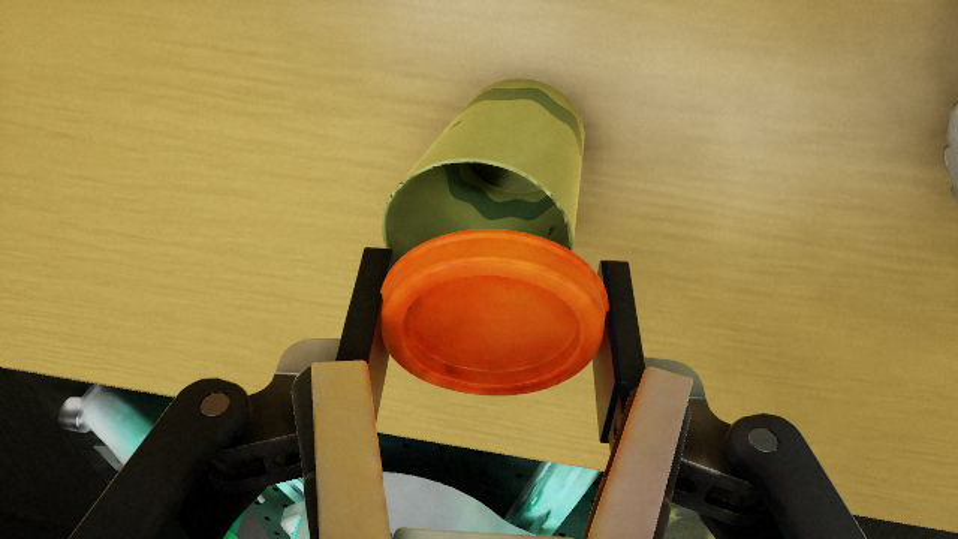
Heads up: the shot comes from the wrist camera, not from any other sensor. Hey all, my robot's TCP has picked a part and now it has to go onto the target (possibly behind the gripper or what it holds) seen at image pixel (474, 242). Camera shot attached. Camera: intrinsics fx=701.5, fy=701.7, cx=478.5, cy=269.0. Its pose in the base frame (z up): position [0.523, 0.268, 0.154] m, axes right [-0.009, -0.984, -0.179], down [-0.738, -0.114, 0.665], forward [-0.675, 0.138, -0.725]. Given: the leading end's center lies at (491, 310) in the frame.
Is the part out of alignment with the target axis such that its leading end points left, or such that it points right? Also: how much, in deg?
7° left
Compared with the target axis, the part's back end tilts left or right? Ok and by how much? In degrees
7° right
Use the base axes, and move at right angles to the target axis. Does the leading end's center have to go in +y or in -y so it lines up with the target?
+y
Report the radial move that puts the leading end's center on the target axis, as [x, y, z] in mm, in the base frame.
[9.8, 5.8, 0.0]
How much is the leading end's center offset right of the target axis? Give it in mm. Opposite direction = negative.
+8
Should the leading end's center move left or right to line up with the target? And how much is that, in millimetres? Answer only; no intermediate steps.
8 mm left
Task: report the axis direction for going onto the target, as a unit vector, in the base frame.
[0.00, 0.00, -1.00]
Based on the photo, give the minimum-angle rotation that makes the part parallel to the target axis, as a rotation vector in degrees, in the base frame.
[-6, 5, 0]
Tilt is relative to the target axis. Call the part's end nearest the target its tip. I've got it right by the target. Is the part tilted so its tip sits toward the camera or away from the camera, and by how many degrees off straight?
Tip toward the camera, 4°
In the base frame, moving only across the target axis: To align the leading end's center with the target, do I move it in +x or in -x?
+x
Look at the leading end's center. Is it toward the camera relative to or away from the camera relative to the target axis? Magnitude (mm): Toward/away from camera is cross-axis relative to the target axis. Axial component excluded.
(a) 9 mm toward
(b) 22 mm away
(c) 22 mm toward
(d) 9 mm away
d
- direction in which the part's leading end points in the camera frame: [0.07, -0.74, 0.67]
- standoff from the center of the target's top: 12 mm
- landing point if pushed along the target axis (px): (499, 276)
